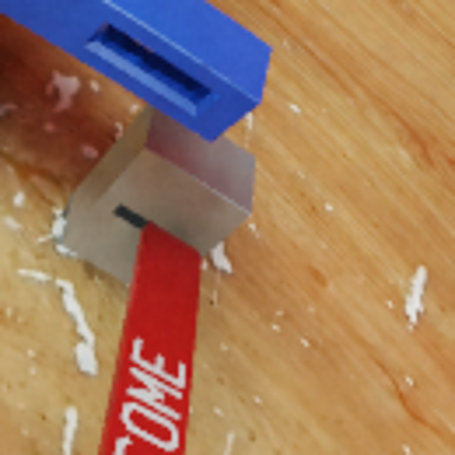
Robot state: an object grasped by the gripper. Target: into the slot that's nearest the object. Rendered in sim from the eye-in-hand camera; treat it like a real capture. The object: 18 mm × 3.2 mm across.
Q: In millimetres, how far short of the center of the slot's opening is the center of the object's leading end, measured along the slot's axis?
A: 4 mm
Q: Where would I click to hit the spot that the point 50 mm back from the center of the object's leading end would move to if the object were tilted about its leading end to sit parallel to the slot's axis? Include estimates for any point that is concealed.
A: [145, 385]
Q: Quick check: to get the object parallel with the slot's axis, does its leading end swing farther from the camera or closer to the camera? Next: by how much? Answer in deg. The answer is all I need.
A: Closer, 7°
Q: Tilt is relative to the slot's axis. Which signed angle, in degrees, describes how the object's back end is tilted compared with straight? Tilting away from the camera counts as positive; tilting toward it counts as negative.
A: -7°
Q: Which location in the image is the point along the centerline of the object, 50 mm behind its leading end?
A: [154, 369]
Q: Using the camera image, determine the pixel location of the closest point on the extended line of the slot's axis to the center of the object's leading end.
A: [143, 234]
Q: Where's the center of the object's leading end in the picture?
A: [172, 237]
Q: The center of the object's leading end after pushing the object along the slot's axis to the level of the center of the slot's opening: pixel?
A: [174, 227]
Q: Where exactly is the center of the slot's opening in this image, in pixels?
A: [145, 225]
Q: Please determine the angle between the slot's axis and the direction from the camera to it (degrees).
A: 42°
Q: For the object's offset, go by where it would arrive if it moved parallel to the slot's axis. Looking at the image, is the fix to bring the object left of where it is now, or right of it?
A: The fix is to bring it left.
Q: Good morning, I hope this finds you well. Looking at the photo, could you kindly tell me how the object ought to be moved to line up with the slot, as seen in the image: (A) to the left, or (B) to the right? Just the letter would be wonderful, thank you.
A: A
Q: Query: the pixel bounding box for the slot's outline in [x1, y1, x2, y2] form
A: [112, 203, 177, 247]
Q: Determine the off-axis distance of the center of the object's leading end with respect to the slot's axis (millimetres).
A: 8 mm
